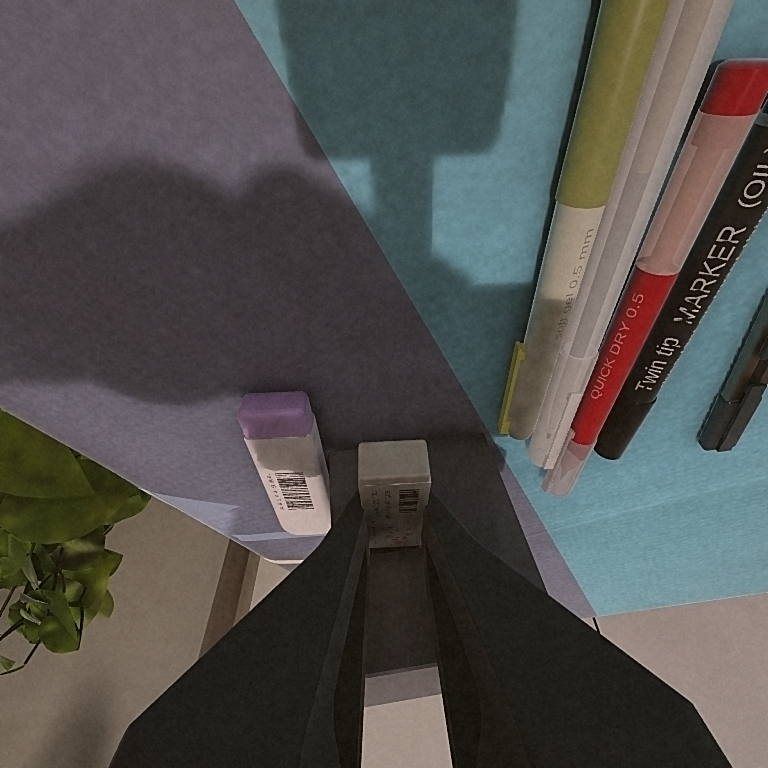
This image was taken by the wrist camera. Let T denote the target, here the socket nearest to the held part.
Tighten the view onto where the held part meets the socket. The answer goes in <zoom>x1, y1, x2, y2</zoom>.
<zoom>280, 410, 550, 680</zoom>
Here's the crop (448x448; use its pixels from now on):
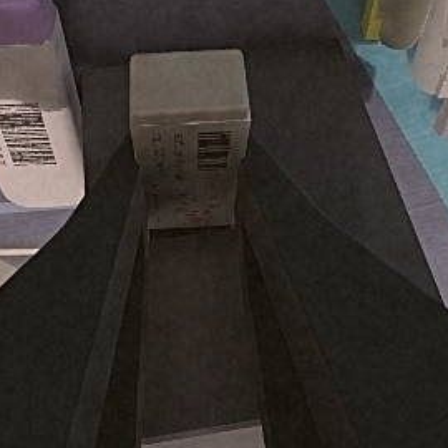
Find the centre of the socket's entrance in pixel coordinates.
(192, 201)
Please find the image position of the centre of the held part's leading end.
(188, 203)
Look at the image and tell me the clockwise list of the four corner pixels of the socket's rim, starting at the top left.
(140, 177), (233, 164), (246, 226), (147, 241)
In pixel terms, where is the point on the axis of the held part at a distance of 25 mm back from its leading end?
(188, 154)
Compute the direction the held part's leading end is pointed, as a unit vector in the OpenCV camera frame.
[0.02, 0.62, 0.79]
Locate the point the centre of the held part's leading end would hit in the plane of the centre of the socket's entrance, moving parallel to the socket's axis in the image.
(188, 211)
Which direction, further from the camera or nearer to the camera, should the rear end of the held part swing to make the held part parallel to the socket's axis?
further
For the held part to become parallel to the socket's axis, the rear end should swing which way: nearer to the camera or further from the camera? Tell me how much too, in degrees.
8° further
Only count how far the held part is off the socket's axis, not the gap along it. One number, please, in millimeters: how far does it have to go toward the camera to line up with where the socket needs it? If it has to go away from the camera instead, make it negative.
-2 mm
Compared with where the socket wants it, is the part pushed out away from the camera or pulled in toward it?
Pulled in
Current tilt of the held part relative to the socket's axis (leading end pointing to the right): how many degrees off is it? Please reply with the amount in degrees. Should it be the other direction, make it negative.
-1
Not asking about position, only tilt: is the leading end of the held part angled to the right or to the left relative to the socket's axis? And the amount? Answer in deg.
1° left
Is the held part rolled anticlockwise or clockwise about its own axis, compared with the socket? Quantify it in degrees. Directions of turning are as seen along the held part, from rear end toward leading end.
5° clockwise
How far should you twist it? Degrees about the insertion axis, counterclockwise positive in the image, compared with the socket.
+5
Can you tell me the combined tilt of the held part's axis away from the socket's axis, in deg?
8
